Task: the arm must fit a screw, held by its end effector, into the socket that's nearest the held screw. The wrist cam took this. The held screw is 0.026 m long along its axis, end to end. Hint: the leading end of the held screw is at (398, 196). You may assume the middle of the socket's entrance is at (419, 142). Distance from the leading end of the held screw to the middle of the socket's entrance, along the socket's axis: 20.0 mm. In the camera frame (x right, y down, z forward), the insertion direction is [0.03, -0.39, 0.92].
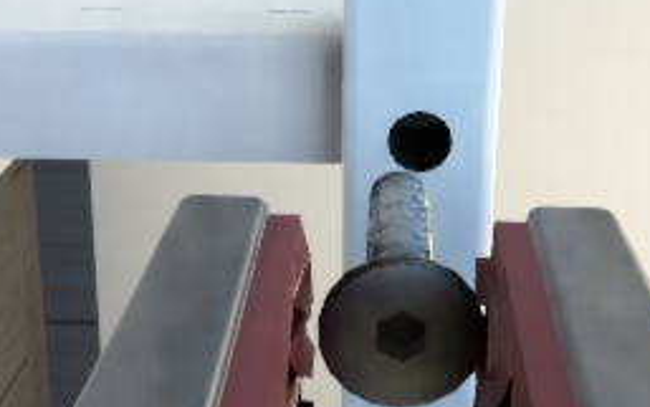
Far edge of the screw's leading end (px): (398, 223)
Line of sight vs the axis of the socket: 20.8°
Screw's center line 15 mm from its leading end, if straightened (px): (397, 281)
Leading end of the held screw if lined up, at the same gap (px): (422, 227)
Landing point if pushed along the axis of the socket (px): (399, 114)
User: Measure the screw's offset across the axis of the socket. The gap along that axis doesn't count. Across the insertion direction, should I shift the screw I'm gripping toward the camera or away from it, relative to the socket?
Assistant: I should shift it away from the camera.
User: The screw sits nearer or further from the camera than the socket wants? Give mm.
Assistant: Nearer, 3 mm.
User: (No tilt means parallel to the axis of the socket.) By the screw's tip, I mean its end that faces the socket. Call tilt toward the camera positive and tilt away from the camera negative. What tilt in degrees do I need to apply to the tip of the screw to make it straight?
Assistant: +4.0°
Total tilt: 4.1°
